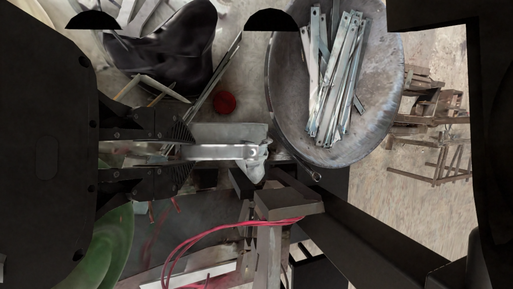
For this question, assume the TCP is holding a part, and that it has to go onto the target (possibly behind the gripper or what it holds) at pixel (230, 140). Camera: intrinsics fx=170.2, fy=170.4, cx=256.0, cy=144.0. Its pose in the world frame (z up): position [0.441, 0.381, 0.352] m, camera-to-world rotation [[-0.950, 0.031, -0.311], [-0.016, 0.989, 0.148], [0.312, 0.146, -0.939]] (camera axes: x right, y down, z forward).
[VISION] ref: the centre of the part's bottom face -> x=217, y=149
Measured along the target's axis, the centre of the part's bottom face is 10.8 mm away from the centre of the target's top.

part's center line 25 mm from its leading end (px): x=220, y=150
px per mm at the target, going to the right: 0.6
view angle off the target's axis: 12°
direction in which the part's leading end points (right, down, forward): [-0.35, -0.04, 0.94]
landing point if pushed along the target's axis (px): x=216, y=148
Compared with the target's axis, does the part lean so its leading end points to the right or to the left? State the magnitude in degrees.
3° left
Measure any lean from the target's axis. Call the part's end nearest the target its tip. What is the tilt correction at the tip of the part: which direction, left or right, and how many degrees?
Right, 3°
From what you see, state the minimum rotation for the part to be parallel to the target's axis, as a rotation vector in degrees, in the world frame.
[-6, 2, 0]
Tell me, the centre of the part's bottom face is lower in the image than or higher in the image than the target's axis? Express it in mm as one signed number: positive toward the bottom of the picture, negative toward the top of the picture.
10.7
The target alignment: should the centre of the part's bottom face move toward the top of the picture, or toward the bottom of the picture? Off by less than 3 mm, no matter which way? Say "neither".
up
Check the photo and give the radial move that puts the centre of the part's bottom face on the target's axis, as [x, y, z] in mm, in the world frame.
[-21.0, -11.0, 0.0]
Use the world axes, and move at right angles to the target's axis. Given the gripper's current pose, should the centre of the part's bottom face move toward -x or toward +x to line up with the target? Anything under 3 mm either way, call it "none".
-x
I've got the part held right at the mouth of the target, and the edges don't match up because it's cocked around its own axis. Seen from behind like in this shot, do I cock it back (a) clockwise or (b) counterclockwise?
b
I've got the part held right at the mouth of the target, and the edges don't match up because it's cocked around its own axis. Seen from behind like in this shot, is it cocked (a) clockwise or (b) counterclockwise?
a
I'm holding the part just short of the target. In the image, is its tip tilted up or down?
Down
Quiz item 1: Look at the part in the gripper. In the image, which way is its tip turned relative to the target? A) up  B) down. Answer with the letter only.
B
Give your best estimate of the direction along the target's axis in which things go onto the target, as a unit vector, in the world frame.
[0.00, 0.00, -1.00]
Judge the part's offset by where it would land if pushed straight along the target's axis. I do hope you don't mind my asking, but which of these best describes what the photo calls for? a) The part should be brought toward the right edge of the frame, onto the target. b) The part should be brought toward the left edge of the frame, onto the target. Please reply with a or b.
a
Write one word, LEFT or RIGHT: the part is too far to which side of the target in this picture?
LEFT
